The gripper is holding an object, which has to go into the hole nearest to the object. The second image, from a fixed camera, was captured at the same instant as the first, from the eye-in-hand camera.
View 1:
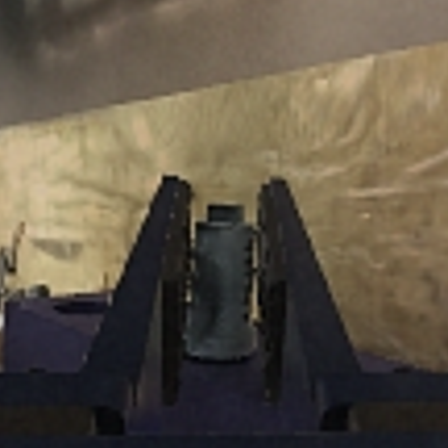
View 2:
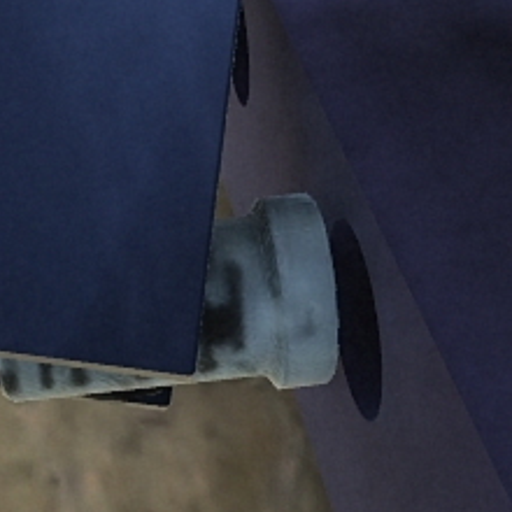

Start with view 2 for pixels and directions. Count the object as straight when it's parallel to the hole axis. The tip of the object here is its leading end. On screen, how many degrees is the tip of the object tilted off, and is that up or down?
2°, down

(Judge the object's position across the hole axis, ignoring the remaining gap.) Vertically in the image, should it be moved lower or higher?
Lower
